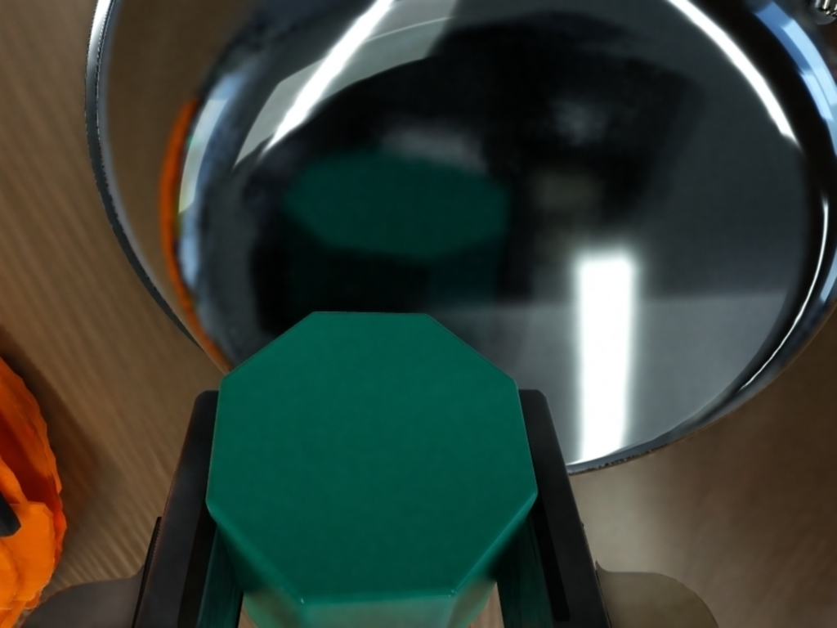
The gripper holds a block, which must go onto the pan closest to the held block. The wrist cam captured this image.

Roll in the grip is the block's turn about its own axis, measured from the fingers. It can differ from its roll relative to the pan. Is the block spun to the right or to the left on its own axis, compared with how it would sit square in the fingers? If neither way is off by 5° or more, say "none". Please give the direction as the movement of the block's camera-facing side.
none
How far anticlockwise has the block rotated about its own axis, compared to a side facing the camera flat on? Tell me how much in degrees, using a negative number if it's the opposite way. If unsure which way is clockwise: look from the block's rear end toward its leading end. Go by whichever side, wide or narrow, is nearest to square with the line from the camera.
-1
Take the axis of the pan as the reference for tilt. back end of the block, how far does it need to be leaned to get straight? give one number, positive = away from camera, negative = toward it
-6°
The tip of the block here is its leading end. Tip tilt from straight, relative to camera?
6° toward the camera.
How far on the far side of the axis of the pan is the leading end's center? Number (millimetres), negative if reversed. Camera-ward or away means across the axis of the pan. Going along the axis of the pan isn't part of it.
13.4
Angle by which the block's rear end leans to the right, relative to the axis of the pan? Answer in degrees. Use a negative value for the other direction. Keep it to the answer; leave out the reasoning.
5
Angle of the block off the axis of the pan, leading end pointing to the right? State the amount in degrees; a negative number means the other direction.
-5
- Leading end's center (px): [367, 392]
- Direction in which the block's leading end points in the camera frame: [-0.04, -0.76, 0.65]
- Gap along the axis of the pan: 4.3 mm
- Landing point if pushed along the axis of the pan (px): [370, 372]
